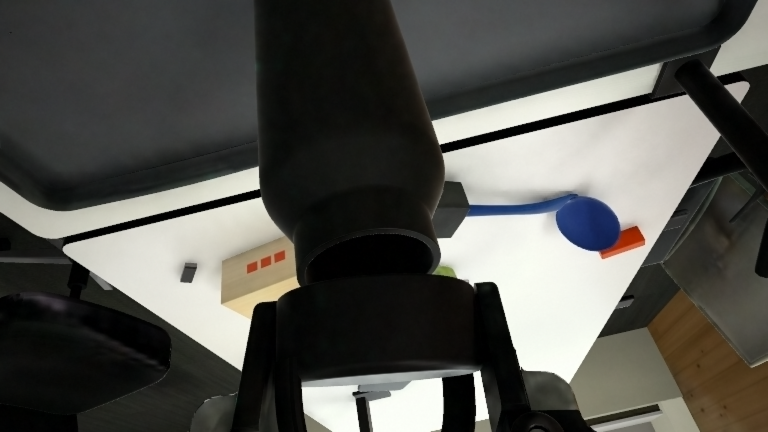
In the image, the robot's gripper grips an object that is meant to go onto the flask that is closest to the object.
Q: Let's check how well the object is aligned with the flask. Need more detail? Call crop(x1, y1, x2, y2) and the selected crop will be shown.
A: crop(150, 2, 580, 432)
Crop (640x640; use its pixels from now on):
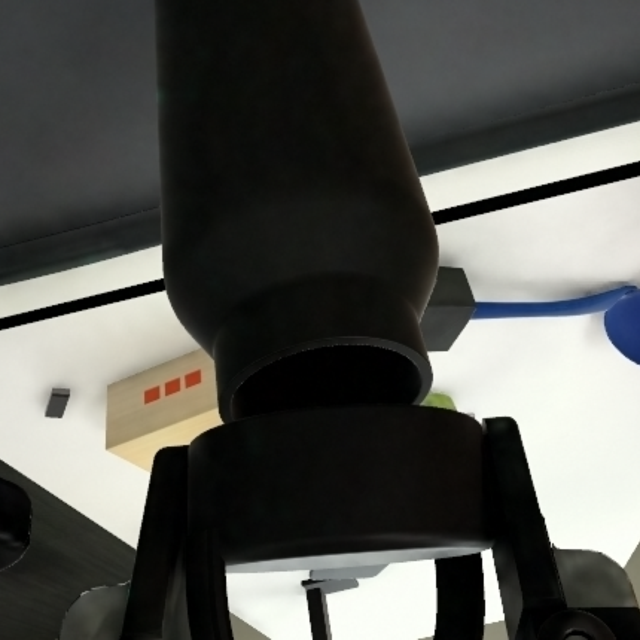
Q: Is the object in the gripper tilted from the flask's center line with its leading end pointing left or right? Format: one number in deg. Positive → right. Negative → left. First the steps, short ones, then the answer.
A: Leading end at (336, 440)
30 mm back along its center line: (346, 595)
If it were straight, that would be at (362, 588)
The difference has a component of 17.4 px left
At about 5.33 px/mm, that's 17.4 / 5.33 = 3.3 mm
Its rear end leans asin(3.3 / 30) = 6° that way, so its leading end points right
=> +6
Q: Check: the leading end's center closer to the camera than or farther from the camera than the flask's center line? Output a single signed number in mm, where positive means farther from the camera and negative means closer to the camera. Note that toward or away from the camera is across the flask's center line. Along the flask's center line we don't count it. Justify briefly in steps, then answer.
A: Leading end at (336, 440), flask at (327, 399)
Gap along the axis ≈ 18.0 mm
Pushed straight on, it lands at (323, 367)
Its miss has a component of 32.6 px closer to the camera
Scale that way ≈ 2.16 px/mm
Offset = 32.6 / 2.16 = 15.1 mm
=> -15.1
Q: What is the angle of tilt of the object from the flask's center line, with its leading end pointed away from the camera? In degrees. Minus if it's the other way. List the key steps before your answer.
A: If it were straight, the object would be seen about 65° from end-on
It's seen about 78° from end-on
Its rear end leans 78 - 65 = 13° farther from the camera, so its leading end points closer to the camera
=> -13
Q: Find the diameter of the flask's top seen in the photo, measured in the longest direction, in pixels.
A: 217
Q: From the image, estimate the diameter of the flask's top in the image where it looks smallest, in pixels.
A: 105
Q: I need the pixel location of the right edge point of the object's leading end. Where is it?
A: (479, 429)
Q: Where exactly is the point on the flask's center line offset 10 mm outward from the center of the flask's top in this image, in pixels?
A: (334, 437)
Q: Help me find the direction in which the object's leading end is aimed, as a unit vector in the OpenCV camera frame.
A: [-0.07, -0.93, 0.37]
